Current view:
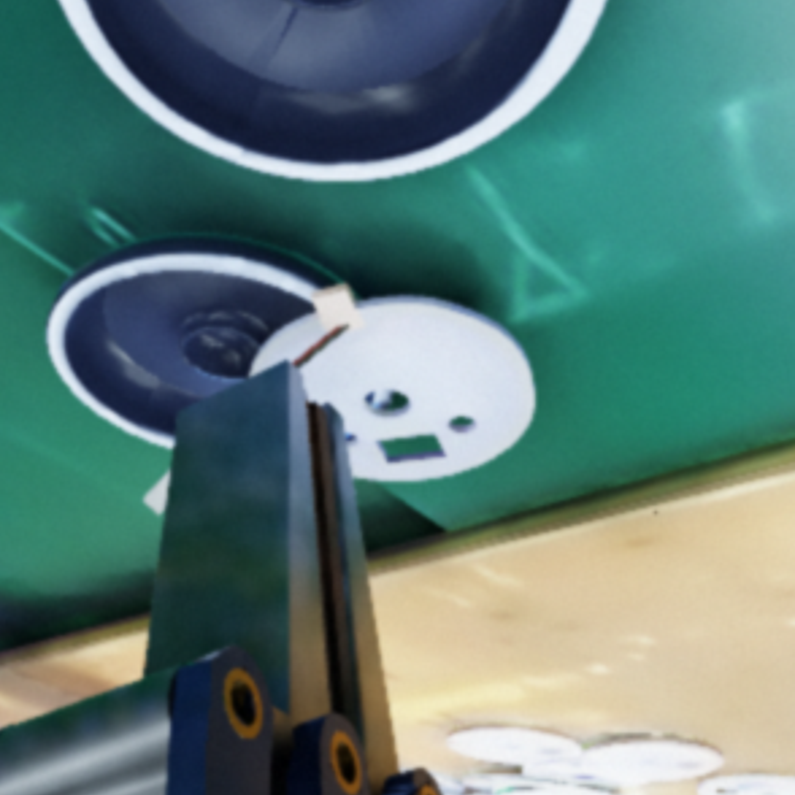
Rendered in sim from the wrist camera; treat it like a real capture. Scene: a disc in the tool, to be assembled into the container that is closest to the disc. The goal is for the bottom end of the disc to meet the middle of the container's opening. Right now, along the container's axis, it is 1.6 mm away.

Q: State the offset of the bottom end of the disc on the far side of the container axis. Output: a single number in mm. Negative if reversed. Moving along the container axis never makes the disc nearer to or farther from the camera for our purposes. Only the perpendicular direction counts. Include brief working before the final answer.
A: Leading end at [381, 390], container at [219, 374]
Gap along the axis ≈ 1.6 mm
Pushed straight in, it lands at [381, 383]
Its miss has a component of 11.9 px closer to the camera
Scale that way ≈ 3.01 px/mm
Offset = 11.9 / 3.01 = 4.0 mm
So: -4.0

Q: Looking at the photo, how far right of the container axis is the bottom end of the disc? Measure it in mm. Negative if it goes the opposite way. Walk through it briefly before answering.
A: Leading end at [381, 390], container at [219, 374]
Gap along the axis ≈ 1.6 mm
Pushed straight in, it lands at [381, 383]
Its miss has a component of 162.1 px right
Scale that way ≈ 5.27 px/mm
Offset = 162.1 / 5.27 = 30.8 mm
So: 30.8

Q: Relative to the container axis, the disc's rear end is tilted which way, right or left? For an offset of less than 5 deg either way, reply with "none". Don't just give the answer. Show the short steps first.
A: Leading end at [381, 390]
30 mm back along its center line: [371, 537]
If it were straight, that would be at [371, 539]
The difference has a component of 0.6 px left
At about 6.04 px/mm, that's 0.6 / 6.04 = 0.1 mm
Its rear end leans asin(0.1 / 30) = 0° that way
So: none

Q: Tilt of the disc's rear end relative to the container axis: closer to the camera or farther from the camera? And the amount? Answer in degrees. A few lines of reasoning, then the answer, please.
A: Leading end at [381, 390]
30 mm back along its center line: [371, 537]
If it were straight, that would be at [371, 539]
The difference has a component of 2.0 px closer to the camera
At about 2.7 px/mm, that's 2.0 / 2.7 = 0.7 mm
Its rear end leans asin(0.7 / 30) = 1° that way, so its leading end points farther from the camera
So: 1 deg closer

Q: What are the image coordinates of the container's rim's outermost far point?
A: [218, 451]

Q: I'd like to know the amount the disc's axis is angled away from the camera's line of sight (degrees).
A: 54

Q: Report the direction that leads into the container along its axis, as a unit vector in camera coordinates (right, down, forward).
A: [0.11, -0.78, 0.62]

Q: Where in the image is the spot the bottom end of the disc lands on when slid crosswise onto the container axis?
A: [218, 380]
